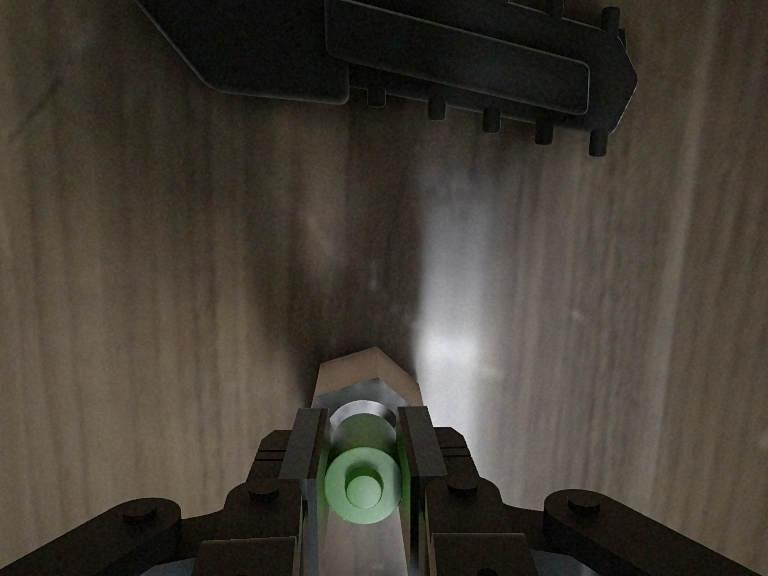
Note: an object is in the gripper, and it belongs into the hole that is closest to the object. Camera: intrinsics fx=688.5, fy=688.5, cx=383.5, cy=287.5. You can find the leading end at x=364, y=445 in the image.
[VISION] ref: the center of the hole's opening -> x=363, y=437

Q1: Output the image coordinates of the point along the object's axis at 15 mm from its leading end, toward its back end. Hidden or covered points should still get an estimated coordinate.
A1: x=364, y=468
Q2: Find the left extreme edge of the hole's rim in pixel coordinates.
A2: x=324, y=437
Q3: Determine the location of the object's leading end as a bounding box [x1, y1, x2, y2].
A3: [330, 412, 398, 478]
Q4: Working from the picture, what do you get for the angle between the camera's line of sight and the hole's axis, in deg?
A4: 24
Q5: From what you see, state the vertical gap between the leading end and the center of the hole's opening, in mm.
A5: 3.9
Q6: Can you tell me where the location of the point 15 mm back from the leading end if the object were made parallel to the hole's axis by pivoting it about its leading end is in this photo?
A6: x=364, y=475
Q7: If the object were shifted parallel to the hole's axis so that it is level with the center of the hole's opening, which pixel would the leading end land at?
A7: x=364, y=438
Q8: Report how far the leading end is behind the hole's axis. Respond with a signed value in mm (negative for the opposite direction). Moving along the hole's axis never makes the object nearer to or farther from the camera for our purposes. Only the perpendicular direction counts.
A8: 0.4
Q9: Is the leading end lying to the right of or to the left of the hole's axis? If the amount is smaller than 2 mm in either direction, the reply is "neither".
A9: neither
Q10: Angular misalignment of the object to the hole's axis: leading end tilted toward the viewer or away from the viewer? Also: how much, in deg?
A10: 6° away
